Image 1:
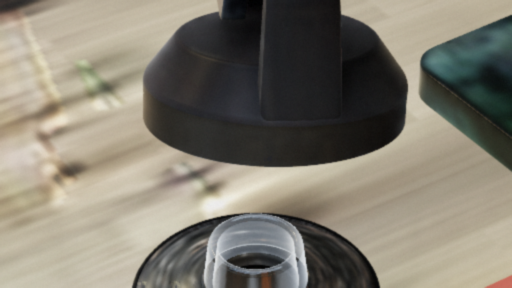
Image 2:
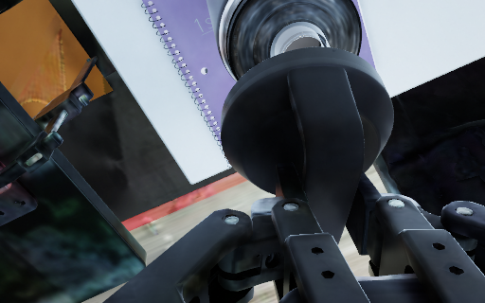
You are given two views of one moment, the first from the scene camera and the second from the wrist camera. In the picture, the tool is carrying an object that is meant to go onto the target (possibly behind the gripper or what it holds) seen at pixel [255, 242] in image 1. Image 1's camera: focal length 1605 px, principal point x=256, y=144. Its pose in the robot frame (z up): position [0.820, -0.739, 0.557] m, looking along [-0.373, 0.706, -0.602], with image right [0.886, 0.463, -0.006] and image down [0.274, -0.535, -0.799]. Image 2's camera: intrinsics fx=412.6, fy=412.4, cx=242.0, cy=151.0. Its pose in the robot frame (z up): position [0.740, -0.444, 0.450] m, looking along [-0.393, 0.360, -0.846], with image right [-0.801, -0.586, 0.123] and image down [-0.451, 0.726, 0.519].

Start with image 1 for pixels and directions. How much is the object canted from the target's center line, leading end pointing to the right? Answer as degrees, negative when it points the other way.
-1
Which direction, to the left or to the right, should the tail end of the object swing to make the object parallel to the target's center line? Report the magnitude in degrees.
left, 1°
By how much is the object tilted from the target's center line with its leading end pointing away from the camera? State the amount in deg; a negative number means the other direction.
-15
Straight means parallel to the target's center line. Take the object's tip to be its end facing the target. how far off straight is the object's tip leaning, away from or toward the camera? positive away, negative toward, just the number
-15°
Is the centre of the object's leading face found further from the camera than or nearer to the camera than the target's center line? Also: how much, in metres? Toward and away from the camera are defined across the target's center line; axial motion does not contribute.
further, 0.0181 m
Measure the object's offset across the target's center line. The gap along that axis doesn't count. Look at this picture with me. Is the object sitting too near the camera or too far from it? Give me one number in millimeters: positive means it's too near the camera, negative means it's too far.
-18.1 mm
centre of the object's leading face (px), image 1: x=274, y=116
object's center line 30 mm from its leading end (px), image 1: x=276, y=17
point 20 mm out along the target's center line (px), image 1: x=254, y=189
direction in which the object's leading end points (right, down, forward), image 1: [-0.02, 0.93, 0.38]
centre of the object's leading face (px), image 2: x=302, y=117
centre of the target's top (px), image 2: x=305, y=58
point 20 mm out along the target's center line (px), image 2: x=316, y=72
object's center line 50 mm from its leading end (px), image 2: x=323, y=204
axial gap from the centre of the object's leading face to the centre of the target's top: 0.0328 m
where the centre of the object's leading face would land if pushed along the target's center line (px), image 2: x=287, y=90
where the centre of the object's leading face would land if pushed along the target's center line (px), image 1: x=274, y=203
